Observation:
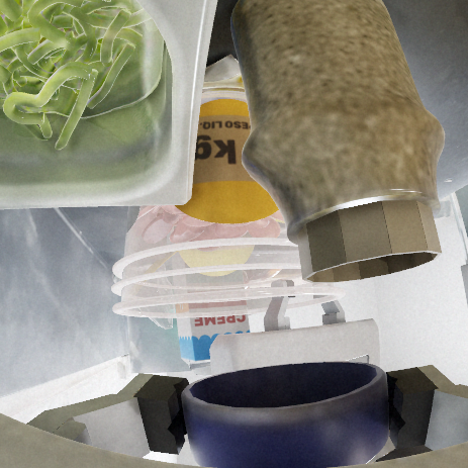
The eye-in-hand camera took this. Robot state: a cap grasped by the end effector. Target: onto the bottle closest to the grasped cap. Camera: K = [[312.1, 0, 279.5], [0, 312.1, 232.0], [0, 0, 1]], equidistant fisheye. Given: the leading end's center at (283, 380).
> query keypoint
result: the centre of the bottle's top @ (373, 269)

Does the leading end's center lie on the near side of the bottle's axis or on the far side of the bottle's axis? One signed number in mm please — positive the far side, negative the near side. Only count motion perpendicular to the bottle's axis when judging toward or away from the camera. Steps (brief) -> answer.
Leading end at (283, 380), bottle at (373, 269)
Gap along the axis ≈ 31.0 mm
Pushed straight on, it lands at (271, 273)
Its miss has a component of 10.9 px to the near side
Scale that way ≈ 0.48 px/mm
Offset = 10.9 / 0.48 = 22.7 mm
Answer: -22.7
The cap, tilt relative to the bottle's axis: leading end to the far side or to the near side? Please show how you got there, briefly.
Leading end at (283, 380)
20 mm back along its center line: (290, 442)
If it were straight, that would be at (290, 443)
The difference has a component of 1.1 px to the far side
At about 1.32 px/mm, that's 1.1 / 1.32 = 0.8 mm
Its rear end leans asin(0.8 / 20) = 2° that way, so its leading end points to the near side
Answer: Near side
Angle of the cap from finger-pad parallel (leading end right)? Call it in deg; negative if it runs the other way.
-4
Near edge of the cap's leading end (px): (260, 411)
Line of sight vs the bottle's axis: 82°
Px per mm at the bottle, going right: 2.7
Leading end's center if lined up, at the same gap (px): (385, 355)
